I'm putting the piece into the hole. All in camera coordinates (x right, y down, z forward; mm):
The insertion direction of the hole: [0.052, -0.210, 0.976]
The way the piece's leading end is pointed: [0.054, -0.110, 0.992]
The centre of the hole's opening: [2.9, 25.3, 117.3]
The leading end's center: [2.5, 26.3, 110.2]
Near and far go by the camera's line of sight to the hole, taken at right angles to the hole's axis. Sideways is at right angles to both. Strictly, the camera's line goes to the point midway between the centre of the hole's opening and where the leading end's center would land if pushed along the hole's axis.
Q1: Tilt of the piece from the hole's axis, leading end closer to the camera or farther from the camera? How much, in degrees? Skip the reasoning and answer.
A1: Farther, 5.8°
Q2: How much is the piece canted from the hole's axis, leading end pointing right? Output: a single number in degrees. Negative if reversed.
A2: 0.5
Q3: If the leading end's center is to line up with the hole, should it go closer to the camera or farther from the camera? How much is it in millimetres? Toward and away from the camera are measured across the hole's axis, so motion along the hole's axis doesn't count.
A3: Farther, 0.6 mm
